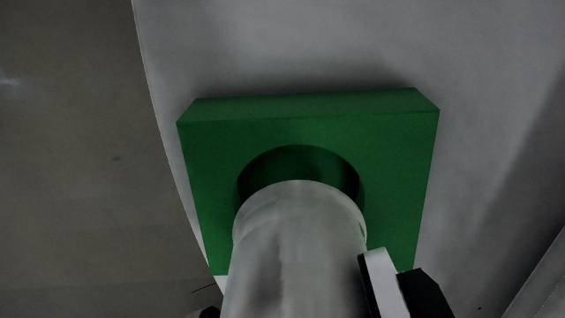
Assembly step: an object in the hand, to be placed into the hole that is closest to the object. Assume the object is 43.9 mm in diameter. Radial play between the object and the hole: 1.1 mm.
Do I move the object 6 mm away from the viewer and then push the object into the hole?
Not yet. That move goes the wrong way. Move the object 6 mm toward the viewer. Then slide it straight in.
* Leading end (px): (298, 233)
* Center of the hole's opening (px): (298, 203)
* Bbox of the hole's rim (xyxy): [232, 144, 364, 253]
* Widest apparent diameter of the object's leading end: 131 px
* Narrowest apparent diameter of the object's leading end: 101 px
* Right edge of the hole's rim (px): (364, 202)
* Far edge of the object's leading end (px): (299, 279)
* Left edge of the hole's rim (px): (232, 204)
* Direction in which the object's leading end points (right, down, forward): [0.03, -0.48, 0.87]
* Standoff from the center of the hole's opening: 8 mm
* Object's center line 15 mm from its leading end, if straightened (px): (299, 267)
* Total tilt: 1°
